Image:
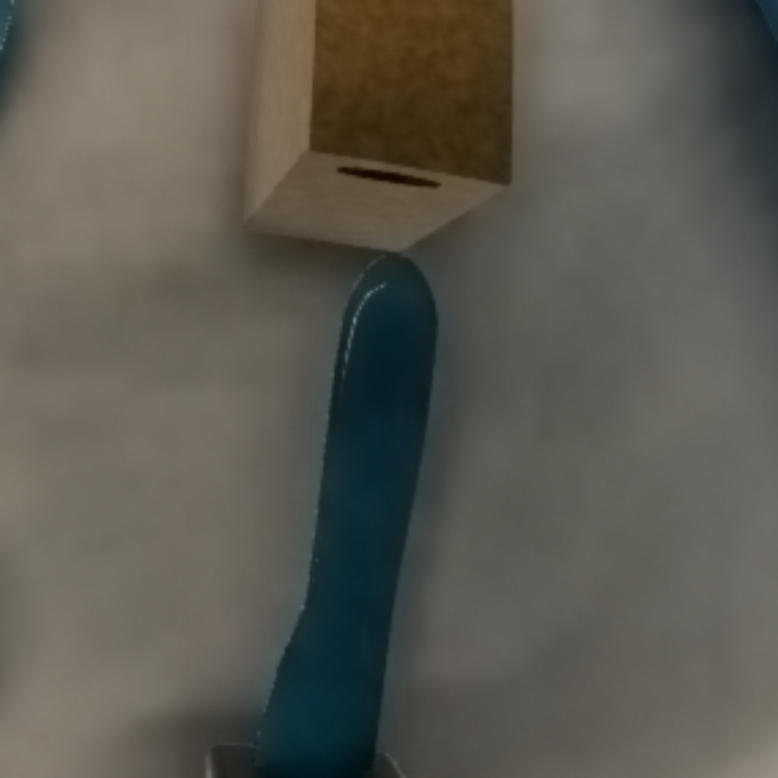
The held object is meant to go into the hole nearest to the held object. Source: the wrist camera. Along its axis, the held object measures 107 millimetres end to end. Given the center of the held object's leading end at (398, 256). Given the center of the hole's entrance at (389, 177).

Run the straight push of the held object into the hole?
No. Tilt the held object's back end 3 degrees right and 11 degrees closer to the camera, pivoting on its leading end. Move the held object 1.6 mm left and 0.7 mm closer to the camera. Then slide it straight in.
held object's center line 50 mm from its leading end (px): (348, 630)
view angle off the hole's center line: 73 degrees
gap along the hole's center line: 10.3 mm
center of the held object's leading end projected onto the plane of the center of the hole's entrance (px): (401, 179)
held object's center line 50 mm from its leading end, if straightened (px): (364, 647)
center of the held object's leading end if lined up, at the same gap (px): (385, 253)
